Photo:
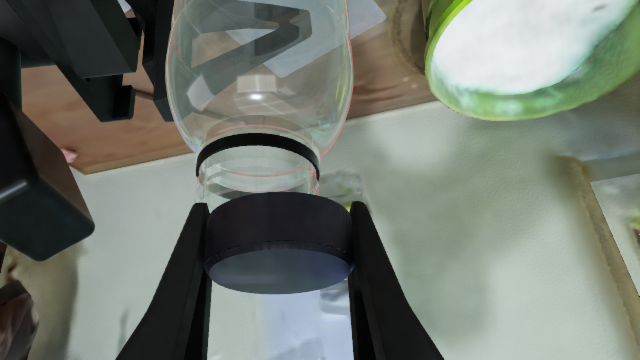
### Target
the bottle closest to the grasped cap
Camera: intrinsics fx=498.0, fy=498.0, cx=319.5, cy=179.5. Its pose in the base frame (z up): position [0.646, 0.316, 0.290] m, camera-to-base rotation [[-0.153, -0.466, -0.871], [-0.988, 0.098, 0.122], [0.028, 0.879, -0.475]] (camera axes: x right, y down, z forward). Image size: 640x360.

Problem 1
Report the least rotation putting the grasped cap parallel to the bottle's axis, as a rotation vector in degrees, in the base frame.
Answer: [-1, 0, 0]
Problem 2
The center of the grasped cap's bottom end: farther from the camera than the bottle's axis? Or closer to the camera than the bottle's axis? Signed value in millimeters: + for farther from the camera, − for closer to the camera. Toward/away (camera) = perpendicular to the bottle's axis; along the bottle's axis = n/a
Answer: -14.9
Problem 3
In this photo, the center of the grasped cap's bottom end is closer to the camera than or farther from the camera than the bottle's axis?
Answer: closer
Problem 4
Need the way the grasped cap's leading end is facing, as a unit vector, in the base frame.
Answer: [0.00, 0.02, -1.00]
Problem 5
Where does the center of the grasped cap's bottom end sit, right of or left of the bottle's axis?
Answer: right
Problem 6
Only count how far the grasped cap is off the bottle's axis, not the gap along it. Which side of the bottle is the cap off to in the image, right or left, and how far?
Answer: Right, 6.6 mm
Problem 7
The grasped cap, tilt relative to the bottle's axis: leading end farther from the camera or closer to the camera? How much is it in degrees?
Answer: 0.5 degrees farther
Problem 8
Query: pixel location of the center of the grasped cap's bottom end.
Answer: (280, 224)
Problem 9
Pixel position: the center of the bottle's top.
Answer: (257, 214)
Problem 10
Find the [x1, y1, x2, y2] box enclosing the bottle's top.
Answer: [195, 186, 317, 237]
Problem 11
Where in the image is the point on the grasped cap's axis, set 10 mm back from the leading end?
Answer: (280, 259)
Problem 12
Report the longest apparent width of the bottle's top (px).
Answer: 122
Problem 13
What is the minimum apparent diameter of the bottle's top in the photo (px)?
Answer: 50
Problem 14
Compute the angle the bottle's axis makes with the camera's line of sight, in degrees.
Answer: 65.6
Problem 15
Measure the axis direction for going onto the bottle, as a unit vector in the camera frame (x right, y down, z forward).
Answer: [-0.03, -0.88, 0.48]
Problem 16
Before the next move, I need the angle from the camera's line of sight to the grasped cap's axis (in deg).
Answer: 66.2
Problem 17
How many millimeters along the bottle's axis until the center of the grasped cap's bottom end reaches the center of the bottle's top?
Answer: 9.6 mm
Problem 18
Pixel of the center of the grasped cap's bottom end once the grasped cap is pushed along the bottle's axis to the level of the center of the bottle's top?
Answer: (280, 193)
